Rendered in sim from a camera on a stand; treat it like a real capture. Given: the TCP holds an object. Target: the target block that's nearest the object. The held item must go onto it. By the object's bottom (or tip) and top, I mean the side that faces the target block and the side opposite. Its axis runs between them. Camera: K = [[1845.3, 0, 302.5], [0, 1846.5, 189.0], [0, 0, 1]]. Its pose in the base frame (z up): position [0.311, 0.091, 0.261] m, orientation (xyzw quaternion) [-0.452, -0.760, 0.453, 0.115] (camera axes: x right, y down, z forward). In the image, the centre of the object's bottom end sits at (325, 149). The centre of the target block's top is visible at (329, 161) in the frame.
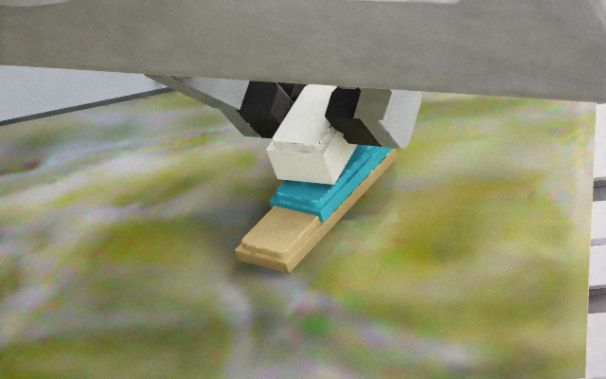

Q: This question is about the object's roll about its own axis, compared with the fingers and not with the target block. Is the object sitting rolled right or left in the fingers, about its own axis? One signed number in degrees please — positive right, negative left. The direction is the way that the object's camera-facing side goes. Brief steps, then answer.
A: Across its bottom, its midline runs from (297, 146) to (353, 151)
Square in the fingers, that would run from (297, 147) to (354, 151)
So it's rolled about 0°
So: 0
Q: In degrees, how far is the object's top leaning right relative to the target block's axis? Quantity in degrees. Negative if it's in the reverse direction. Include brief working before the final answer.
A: Bottom at (325, 149)
10 mm back along its center line: (314, 118)
If it were straight, that would be at (315, 115)
The difference has a component of 2.3 px left
At about 4.15 px/mm, that's 2.3 / 4.15 = 0.6 mm
Its top leans asin(0.6 / 10) = 3° that way, so its bottom points right
So: -3
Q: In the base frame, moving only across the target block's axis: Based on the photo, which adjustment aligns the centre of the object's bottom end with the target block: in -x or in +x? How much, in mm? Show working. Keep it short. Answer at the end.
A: Move right ≈ 0.1 mm, along [-0.69, 0.72, 0.00]
Move away from the camera ≈ 0.0 mm, along [-0.72, -0.69, 0.00]
x: 0.1 × -0.69 + 0.0 × -0.72 = -0.1 mm
So: 0.1 mm -x
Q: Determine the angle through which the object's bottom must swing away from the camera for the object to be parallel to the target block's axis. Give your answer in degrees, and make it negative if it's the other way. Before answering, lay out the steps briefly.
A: Bottom at (325, 149)
10 mm back along its center line: (314, 118)
If it were straight, that would be at (315, 115)
The difference has a component of 1.7 px toward the camera
At about 2.22 px/mm, that's 1.7 / 2.22 = 0.8 mm
Its top leans asin(0.8 / 10) = 5° that way, so its bottom points away from the camera
So: -5
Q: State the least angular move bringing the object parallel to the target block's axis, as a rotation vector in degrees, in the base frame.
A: [1, -5, 0]
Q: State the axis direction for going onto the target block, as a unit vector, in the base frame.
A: [0.00, 0.00, -1.00]
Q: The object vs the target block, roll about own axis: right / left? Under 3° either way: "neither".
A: Right
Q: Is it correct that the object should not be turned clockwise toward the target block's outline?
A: No
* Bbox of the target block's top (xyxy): [272, 123, 385, 202]
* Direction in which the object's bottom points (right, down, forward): [0.28, 0.73, 0.62]
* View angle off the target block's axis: 56°
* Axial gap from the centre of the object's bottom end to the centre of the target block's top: 3.8 mm
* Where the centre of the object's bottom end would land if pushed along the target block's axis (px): (328, 161)
